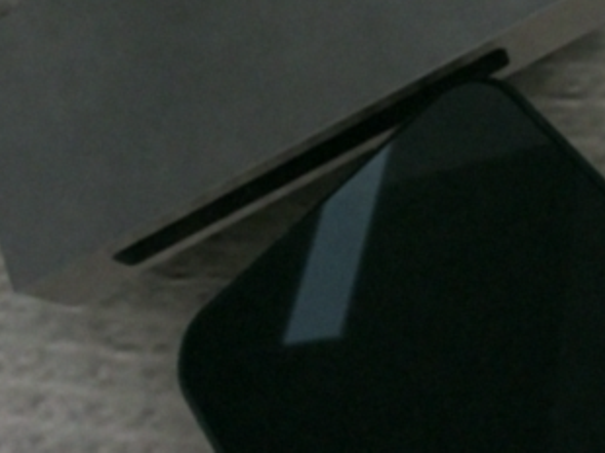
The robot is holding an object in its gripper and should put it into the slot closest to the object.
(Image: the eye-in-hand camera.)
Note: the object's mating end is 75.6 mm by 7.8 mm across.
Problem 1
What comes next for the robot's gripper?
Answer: Swing the object's back end 11 deg left and 11 deg away from the camera, pivoting on its leading end. Roll it 6 deg clockwise, as seen from its back end. Shift the object 2 mm right and 2 mm away from the camera. Then push it straight in.
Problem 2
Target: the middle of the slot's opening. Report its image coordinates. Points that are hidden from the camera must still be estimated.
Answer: (313, 159)
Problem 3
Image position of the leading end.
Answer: (323, 204)
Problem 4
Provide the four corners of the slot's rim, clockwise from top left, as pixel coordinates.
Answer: (107, 257), (504, 44), (510, 64), (132, 267)
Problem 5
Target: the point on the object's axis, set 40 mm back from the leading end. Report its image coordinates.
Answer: (466, 391)
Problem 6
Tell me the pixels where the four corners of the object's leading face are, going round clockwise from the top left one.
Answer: (174, 327), (454, 69), (467, 84), (196, 334)
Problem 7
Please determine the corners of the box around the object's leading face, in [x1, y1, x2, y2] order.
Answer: [174, 69, 467, 334]
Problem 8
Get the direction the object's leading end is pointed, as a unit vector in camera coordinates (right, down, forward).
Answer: [-0.56, -0.60, 0.57]
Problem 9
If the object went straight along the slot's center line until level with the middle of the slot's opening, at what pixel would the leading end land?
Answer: (303, 160)
